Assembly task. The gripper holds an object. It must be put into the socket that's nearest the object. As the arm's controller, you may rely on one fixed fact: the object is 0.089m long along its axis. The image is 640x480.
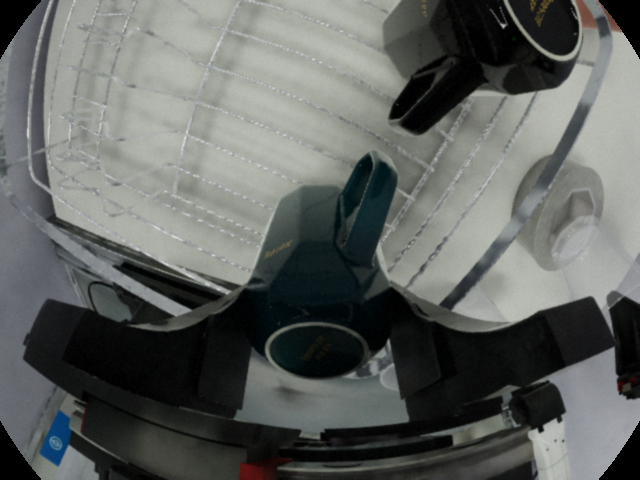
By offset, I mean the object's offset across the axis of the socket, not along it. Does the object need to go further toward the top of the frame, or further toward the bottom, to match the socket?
Further toward the top
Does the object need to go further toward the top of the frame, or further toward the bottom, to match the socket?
Further toward the top
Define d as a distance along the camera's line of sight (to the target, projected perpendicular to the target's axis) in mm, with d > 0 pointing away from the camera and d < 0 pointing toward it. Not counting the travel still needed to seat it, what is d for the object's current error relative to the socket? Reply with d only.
-9
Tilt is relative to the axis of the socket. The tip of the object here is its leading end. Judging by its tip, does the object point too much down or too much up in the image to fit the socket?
up
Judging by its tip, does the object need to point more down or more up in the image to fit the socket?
down
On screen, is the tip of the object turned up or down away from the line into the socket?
up
